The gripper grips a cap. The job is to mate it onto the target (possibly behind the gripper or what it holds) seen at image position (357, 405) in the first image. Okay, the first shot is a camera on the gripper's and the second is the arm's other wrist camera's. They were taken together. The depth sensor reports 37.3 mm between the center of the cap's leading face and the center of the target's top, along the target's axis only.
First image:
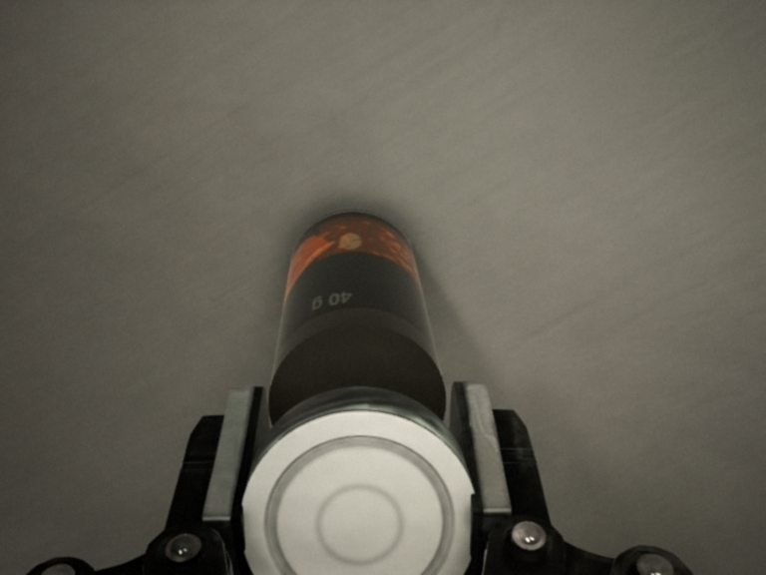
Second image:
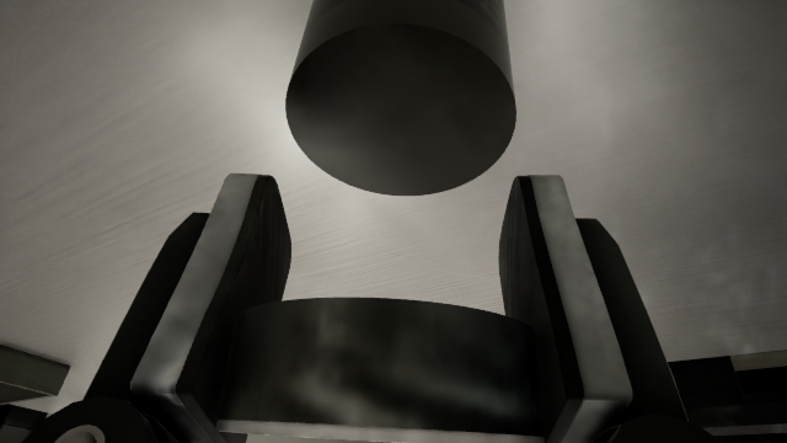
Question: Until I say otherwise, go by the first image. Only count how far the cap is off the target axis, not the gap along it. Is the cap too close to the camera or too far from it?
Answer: Too close
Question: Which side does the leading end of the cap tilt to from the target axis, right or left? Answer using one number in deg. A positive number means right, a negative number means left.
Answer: 0
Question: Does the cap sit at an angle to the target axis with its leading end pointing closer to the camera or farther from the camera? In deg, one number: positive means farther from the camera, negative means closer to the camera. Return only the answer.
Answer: 10
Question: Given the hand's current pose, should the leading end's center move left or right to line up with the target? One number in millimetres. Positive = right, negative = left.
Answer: 0.2
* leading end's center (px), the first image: [359, 491]
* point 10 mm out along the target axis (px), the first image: [358, 428]
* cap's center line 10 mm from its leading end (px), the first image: [359, 517]
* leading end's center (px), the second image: [385, 336]
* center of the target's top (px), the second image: [399, 126]
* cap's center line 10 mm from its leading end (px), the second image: [381, 413]
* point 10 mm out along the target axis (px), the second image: [396, 169]
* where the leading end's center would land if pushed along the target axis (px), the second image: [400, 140]
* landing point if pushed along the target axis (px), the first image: [356, 391]
